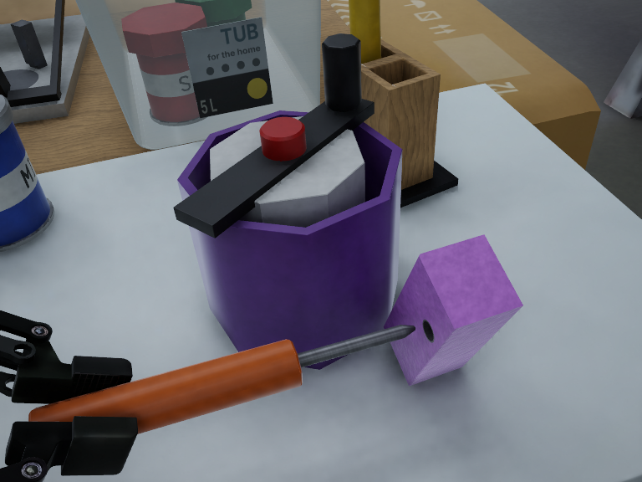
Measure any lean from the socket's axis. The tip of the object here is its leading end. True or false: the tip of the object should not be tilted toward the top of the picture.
False
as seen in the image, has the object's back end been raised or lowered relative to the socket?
it's been raised.
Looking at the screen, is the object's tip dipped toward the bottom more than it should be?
Yes
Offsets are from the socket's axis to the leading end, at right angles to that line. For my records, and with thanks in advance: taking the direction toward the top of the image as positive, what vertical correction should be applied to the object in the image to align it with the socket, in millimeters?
-2.6 mm
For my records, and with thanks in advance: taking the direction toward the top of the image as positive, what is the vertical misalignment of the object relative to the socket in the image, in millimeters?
+2.6 mm
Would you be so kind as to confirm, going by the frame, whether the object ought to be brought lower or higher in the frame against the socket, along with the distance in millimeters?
Lower, 2.6 mm
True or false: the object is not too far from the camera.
False
